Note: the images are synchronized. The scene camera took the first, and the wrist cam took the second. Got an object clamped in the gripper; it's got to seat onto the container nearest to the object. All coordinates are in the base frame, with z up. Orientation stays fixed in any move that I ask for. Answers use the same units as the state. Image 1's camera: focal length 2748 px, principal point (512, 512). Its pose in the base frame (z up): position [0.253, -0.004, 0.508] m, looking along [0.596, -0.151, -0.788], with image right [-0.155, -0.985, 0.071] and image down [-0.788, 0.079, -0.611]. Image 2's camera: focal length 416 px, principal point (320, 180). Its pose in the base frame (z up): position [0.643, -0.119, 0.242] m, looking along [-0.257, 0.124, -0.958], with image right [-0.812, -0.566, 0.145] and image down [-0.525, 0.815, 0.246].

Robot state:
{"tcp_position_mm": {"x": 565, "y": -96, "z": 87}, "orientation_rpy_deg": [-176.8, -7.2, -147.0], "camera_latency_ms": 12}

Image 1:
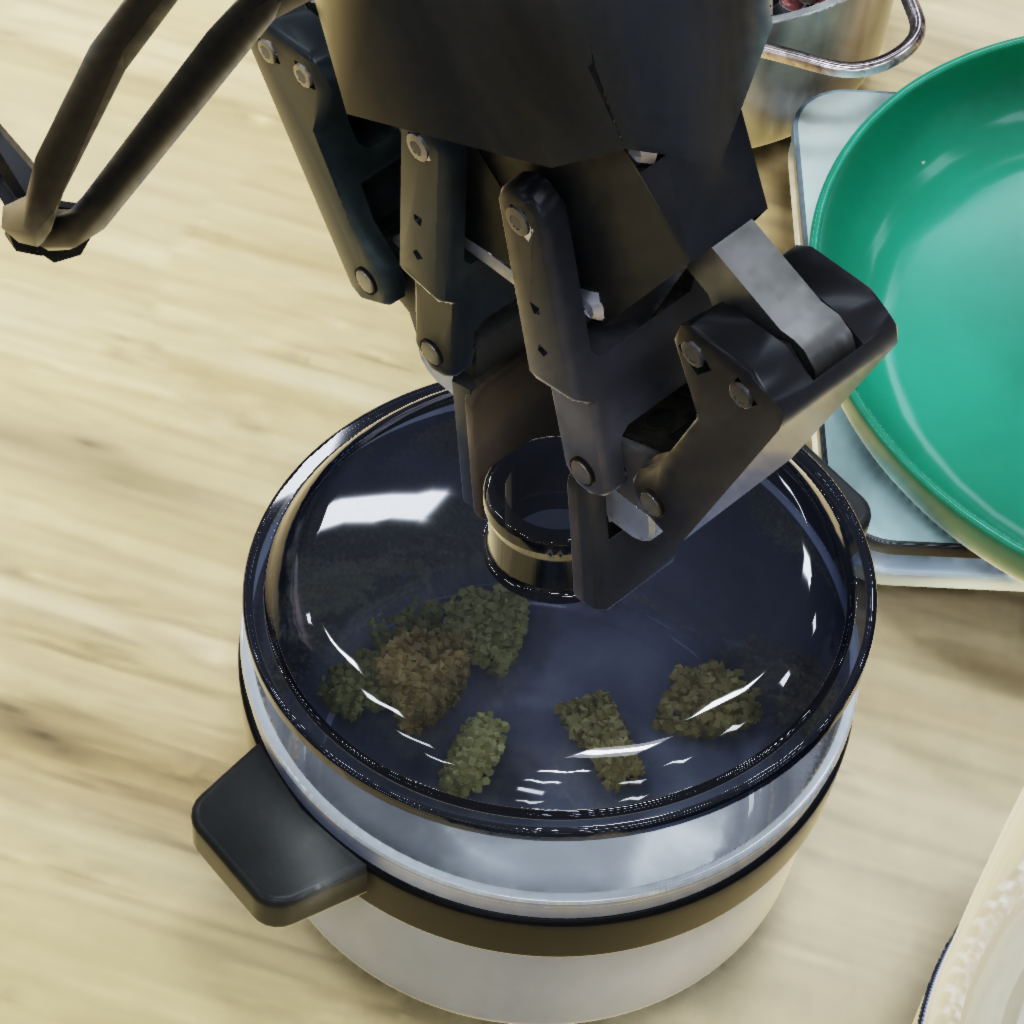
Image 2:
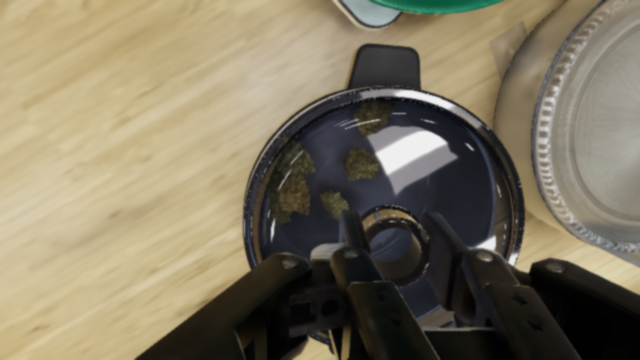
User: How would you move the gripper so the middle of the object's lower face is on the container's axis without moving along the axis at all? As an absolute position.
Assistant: {"x": 564, "y": -96, "z": 87}
